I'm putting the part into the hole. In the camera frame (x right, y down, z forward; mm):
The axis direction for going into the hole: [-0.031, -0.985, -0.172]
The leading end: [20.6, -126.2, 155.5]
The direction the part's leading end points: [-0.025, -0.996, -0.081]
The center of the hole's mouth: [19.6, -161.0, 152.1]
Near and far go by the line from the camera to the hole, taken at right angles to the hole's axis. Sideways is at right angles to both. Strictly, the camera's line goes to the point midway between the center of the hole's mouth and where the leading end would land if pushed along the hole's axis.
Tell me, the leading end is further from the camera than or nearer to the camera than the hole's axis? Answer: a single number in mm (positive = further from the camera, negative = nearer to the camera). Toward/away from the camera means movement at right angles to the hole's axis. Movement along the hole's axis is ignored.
-2.7
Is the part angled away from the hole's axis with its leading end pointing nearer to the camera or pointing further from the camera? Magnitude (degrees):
5° further
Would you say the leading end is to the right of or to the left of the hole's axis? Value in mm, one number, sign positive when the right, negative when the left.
+0.3
